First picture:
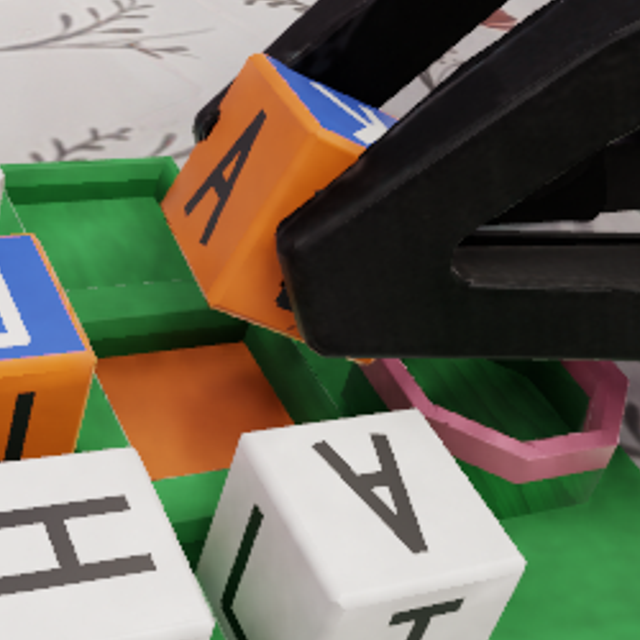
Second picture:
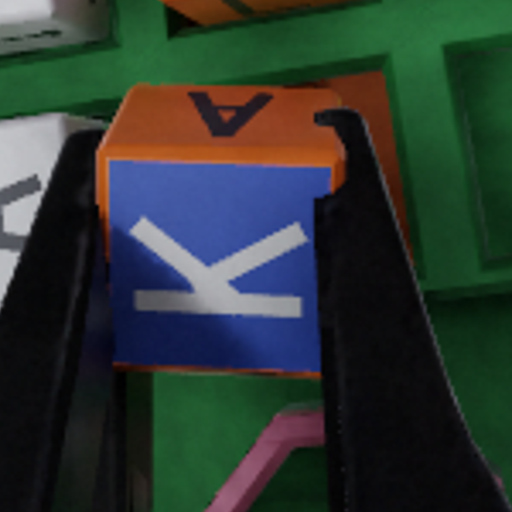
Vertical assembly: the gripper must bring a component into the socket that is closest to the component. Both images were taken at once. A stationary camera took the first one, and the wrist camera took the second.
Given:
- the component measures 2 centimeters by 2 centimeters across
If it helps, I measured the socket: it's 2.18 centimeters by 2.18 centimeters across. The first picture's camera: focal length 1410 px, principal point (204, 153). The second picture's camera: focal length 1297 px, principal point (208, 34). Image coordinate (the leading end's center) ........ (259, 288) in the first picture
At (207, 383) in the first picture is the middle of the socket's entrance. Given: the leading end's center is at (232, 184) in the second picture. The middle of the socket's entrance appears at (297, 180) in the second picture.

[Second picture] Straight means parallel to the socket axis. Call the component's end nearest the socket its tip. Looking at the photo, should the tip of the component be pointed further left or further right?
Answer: It should be pointed further right.
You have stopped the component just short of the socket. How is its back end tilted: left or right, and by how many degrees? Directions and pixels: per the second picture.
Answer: Right, 8°
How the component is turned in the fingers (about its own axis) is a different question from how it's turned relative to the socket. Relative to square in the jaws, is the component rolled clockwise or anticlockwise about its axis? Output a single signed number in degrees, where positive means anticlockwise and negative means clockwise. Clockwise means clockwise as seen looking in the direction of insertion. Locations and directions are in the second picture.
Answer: -6
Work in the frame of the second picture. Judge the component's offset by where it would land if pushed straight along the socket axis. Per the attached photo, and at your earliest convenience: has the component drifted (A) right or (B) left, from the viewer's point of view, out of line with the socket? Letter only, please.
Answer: B
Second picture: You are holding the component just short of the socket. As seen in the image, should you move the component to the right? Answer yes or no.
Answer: Yes
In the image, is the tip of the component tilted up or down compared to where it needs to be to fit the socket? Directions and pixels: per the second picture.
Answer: up
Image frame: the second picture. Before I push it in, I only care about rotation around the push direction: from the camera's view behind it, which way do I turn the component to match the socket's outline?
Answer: Counterclockwise
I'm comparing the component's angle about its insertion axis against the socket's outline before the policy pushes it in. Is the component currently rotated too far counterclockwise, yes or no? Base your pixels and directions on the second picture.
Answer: No.
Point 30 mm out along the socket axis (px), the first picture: (276, 157)
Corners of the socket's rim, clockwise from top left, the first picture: (72, 323), (257, 304), (348, 446), (148, 478)
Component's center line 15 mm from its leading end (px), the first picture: (337, 165)
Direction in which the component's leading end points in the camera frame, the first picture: [-0.50, 0.83, 0.26]
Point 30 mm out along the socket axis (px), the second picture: (241, 174)
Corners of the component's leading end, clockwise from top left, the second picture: (128, 80), (340, 86), (334, 285), (129, 277)
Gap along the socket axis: 16.5 mm
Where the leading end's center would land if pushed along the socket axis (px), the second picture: (263, 186)
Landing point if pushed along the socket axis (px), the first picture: (222, 406)
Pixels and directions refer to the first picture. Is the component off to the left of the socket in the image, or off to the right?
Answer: It's off to the right.
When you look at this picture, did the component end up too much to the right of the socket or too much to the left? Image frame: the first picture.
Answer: right
